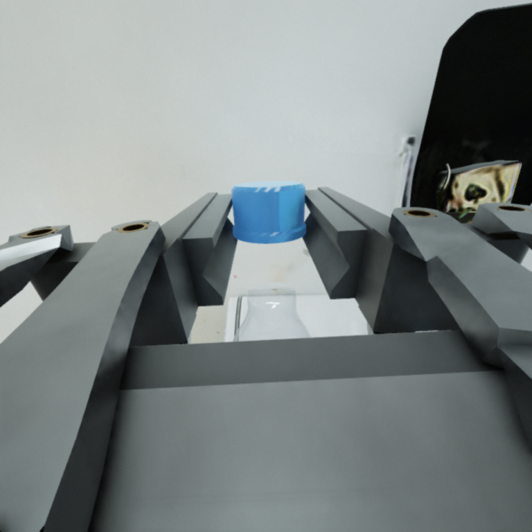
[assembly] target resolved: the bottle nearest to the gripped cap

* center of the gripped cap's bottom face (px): [269, 232]
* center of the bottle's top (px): [271, 293]
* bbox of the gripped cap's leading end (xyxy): [233, 223, 305, 244]
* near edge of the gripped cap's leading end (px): [269, 243]
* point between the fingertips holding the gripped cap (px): [268, 214]
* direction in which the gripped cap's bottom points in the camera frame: [0.04, 0.91, 0.41]
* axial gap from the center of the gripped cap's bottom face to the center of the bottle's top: 34 mm
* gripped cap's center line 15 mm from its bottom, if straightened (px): [268, 198]
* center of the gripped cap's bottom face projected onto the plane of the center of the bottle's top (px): [271, 295]
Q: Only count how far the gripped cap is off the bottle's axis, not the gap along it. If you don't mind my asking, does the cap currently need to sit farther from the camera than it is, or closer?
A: farther
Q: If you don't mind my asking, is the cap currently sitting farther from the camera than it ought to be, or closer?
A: closer
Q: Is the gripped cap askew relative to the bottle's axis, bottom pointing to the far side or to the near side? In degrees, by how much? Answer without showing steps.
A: 0°
